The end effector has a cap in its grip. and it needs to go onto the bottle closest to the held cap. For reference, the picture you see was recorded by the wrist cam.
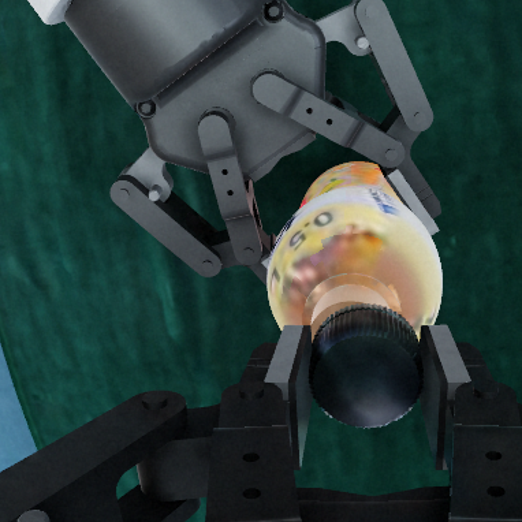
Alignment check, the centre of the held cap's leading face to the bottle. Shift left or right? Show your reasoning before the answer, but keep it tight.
Leading end at (365, 353), bottle at (351, 342)
Gap along the axis ≈ 3.6 mm
Pushed straight on, it lands at (365, 348)
Its miss has a component of 13.8 px right
Scale that way ≈ 3.58 px/mm
Offset = 13.8 / 3.58 = 3.9 mm
Answer: left
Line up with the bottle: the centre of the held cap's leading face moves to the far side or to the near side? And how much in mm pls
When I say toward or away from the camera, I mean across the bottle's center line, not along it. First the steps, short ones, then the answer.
Leading end at (365, 353), bottle at (351, 342)
Gap along the axis ≈ 3.6 mm
Pushed straight on, it lands at (365, 348)
Its miss has a component of 5.4 px to the far side
Scale that way ≈ 3.27 px/mm
Offset = 5.4 / 3.27 = 1.7 mm
Answer: 1.7 mm to the near side
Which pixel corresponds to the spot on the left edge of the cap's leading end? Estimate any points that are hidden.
(311, 352)
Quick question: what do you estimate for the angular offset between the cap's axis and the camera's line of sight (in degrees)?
26
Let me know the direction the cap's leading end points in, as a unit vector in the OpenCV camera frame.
[-0.04, -0.22, 0.97]
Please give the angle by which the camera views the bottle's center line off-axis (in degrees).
23
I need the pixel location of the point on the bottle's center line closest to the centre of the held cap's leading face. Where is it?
(351, 347)
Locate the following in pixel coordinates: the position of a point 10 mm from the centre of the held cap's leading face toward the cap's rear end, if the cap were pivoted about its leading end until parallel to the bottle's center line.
(365, 369)
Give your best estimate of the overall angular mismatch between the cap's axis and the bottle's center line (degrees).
2
